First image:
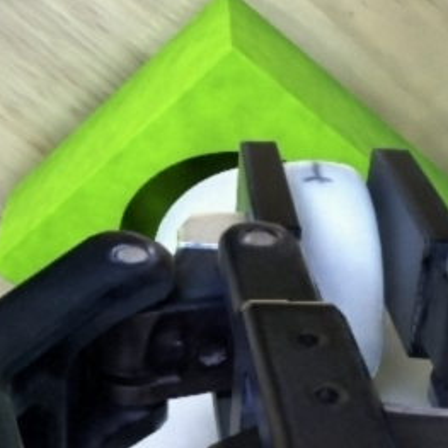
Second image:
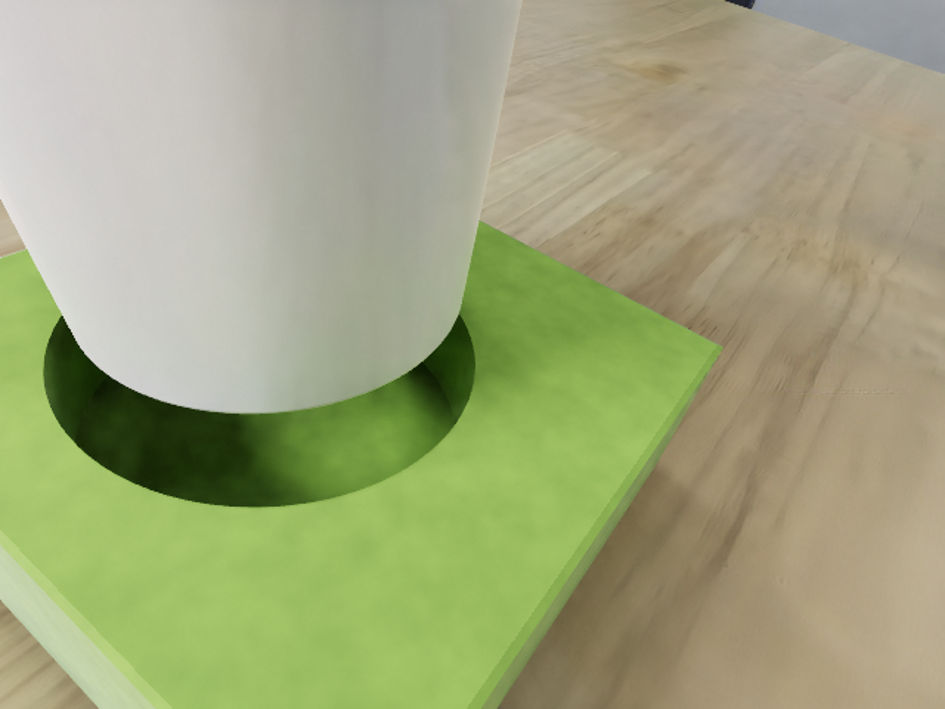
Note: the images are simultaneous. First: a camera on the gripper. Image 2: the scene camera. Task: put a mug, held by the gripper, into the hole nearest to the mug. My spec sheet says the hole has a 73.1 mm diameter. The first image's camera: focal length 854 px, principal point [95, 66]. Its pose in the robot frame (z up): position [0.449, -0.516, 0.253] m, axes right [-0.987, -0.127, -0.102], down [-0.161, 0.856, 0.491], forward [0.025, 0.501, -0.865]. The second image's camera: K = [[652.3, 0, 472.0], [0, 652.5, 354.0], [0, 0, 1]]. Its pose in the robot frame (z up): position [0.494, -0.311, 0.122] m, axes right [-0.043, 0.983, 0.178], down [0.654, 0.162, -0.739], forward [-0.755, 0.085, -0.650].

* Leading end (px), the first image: [262, 256]
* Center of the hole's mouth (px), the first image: [232, 245]
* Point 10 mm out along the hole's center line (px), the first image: [233, 267]
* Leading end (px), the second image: [279, 284]
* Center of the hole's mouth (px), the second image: [277, 338]
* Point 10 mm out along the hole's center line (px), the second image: [276, 294]
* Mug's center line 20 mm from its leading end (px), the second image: [267, 186]
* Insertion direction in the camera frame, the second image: [-0.18, 0.74, 0.65]
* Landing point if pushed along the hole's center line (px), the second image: [279, 306]
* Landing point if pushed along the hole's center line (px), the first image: [261, 245]

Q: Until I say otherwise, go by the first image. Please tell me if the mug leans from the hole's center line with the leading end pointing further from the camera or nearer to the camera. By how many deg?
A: Further, 5 degrees

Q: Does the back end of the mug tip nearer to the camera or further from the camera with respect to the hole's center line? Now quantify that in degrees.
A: Nearer, 5 degrees

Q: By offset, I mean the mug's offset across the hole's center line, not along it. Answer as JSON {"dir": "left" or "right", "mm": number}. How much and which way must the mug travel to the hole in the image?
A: {"dir": "left", "mm": 9}

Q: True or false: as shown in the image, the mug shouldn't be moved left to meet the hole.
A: False

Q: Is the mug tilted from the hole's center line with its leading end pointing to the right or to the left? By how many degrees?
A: Left, 1 degree

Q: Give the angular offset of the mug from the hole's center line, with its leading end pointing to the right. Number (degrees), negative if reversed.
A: -1
